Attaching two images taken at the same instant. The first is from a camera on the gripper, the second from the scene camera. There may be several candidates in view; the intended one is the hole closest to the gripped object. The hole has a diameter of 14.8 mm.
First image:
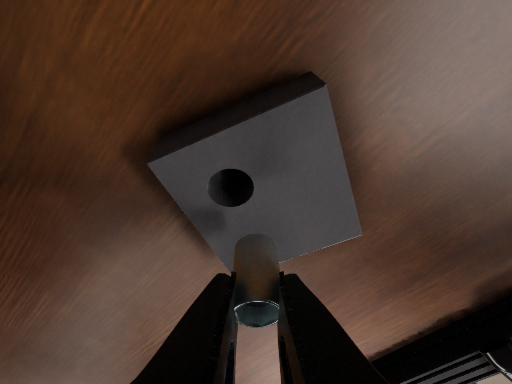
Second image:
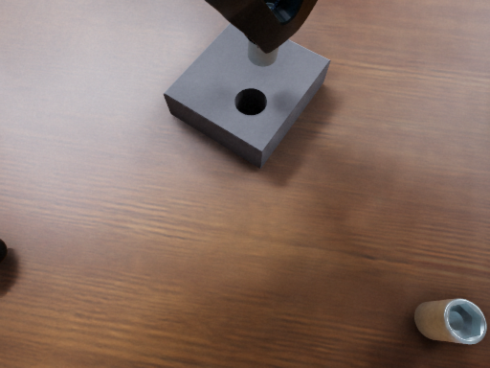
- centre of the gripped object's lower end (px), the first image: (256, 247)
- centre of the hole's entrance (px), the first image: (230, 188)
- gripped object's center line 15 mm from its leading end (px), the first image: (257, 293)
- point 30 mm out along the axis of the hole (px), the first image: (231, 263)
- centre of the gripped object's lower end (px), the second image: (262, 55)
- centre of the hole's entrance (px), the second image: (250, 101)
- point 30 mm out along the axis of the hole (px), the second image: (251, 50)
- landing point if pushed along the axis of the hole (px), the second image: (260, 81)
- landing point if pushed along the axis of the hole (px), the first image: (252, 211)
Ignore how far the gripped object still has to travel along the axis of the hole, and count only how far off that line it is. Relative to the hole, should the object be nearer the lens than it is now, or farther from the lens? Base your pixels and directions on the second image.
Nearer
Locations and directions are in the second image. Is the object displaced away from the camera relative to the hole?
Yes
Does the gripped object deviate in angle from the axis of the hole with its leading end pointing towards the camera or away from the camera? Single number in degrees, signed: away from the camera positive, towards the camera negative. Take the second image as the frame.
2.7
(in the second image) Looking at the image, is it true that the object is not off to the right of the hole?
No
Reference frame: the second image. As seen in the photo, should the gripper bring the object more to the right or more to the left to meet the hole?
It should bring it more to the left.
